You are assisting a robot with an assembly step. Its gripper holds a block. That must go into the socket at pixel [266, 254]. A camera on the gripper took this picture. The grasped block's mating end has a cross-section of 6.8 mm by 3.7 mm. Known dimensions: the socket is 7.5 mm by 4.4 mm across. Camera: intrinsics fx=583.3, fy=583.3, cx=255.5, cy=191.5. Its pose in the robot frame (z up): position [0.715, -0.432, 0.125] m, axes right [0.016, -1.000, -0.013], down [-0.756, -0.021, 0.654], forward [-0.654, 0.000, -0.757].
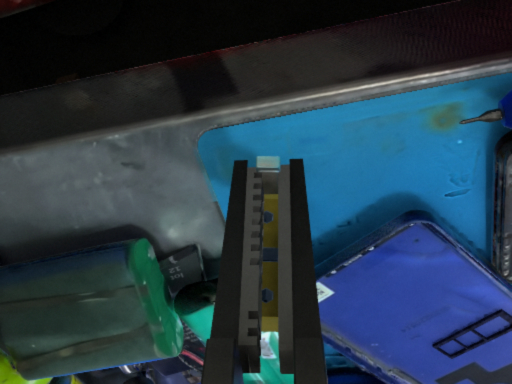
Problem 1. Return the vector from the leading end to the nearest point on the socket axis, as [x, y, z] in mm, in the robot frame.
[-2.1, 0.4, 8.1]
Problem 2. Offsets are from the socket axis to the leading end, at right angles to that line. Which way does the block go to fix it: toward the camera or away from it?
Toward the camera, 8.4 mm.
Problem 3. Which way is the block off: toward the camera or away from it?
Away from the camera, 8.4 mm.
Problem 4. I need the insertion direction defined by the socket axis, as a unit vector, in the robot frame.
[-0.97, 0.00, -0.25]
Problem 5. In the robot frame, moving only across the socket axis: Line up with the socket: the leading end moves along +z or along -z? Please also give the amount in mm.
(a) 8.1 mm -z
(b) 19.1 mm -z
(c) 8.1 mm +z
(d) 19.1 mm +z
c
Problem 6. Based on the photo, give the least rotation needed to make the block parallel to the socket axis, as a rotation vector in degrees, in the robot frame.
[0, 0, -1]
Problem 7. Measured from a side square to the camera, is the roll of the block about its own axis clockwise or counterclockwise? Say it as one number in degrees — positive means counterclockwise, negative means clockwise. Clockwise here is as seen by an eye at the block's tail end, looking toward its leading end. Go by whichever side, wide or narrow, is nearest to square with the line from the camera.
1
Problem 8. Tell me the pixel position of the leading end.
(270, 189)
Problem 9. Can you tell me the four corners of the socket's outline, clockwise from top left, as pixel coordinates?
(254, 247), (278, 248), (278, 261), (253, 260)
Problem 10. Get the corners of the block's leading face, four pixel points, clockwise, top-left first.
(258, 184), (281, 184), (281, 195), (258, 195)
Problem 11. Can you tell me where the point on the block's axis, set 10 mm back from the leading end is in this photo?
(270, 167)
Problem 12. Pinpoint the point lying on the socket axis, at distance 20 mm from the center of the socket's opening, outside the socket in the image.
(268, 219)
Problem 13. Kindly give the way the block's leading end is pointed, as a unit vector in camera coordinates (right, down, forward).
[0.00, 0.57, 0.82]
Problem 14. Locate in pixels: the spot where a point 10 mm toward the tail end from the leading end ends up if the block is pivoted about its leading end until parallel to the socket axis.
(271, 167)
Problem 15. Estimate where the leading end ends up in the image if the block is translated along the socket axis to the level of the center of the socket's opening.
(267, 230)
